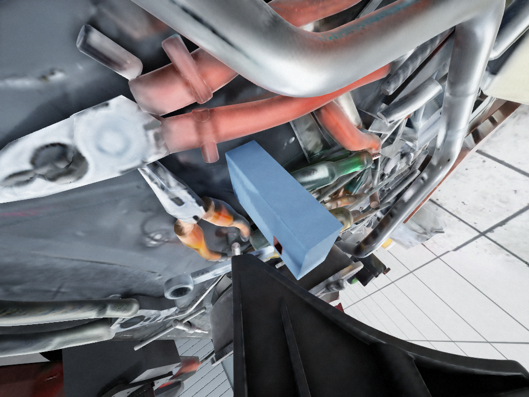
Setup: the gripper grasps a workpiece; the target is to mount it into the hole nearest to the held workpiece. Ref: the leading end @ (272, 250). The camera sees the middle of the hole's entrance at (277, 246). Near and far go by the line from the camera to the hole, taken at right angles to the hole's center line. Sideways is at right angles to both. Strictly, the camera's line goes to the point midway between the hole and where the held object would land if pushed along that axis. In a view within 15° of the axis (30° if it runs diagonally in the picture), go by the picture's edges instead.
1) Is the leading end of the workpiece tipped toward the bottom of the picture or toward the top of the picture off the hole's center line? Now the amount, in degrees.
Down, 13 deg
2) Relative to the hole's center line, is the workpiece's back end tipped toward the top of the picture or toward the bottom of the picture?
Up
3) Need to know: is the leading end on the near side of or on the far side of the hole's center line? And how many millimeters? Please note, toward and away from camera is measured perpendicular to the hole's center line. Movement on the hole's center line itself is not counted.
Hard to tell from this view: somewhere between 13.0 mm to the near side and 2.0 mm to the near side. A closer look or another angle would help.
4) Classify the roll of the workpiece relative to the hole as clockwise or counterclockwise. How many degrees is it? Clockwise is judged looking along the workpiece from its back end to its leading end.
Hard to tell from this view: somewhere between 1 deg counterclockwise and 34 deg counterclockwise. A closer look or another angle would help.
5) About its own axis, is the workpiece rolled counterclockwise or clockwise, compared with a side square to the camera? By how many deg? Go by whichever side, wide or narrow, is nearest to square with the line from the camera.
Hard to tell from this view: somewhere between 12 deg counterclockwise and 45 deg counterclockwise. A closer look or another angle would help.
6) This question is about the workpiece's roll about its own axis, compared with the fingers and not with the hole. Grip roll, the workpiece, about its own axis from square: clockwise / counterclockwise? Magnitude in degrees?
Hard to tell from this view: somewhere between 23 deg clockwise and 10 deg counterclockwise. A closer look or another angle would help.
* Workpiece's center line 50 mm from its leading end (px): (193, 278)
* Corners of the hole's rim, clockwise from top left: (273, 236), (282, 246), (281, 255), (273, 245)
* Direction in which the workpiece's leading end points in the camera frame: [0.91, -0.24, 0.33]
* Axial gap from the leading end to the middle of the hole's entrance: 6.7 mm
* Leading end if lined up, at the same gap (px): (269, 251)
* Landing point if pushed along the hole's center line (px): (280, 245)
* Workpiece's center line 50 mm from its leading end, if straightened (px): (201, 297)
